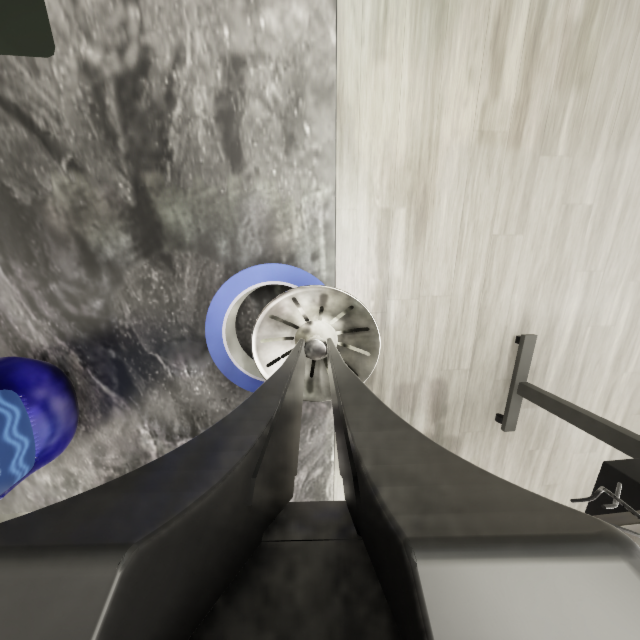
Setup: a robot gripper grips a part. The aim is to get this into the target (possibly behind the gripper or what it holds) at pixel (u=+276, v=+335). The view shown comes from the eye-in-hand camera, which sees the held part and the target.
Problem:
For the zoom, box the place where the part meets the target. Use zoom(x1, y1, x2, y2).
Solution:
zoom(240, 240, 540, 540)
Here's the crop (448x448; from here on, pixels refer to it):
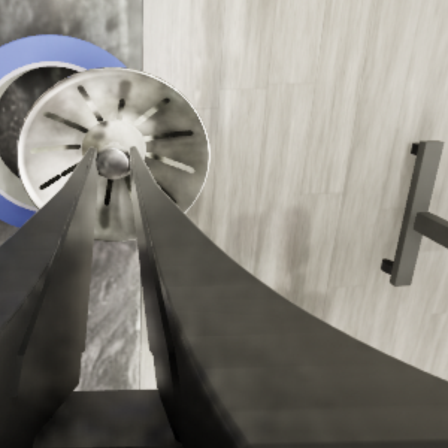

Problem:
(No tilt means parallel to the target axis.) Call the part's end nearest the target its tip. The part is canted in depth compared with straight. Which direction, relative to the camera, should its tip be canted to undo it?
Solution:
Away from the camera

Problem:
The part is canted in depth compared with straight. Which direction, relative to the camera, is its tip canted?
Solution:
Toward the camera

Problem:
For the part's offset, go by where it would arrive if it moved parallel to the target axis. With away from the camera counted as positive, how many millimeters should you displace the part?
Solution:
5.1 mm

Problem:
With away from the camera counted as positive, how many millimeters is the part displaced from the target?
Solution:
-5.1 mm

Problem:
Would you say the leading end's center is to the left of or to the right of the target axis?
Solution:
Right

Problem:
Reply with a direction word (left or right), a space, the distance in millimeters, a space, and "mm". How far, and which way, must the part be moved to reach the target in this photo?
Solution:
left 29.4 mm

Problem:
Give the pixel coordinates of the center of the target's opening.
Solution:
(54, 141)

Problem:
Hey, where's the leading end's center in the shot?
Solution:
(113, 147)

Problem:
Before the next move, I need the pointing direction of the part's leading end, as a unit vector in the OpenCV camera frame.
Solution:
[0.00, -0.35, 0.94]

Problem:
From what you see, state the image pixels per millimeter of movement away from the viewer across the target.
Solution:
1.9

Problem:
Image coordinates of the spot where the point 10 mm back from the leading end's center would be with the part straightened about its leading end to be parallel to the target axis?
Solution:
(114, 154)

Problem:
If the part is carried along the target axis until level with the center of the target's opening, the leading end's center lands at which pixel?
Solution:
(112, 139)

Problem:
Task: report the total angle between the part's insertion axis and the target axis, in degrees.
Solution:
9°
